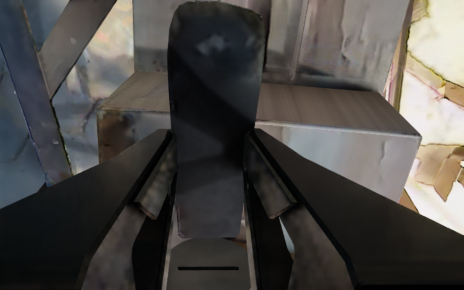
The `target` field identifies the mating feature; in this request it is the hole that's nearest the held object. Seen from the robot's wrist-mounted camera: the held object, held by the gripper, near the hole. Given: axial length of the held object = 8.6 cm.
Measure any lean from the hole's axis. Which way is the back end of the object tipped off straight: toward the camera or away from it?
The back end is tipped toward the camera.
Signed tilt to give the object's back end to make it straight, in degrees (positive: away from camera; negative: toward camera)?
+10.4°
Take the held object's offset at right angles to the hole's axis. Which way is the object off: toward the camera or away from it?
Toward the camera, 4 mm.
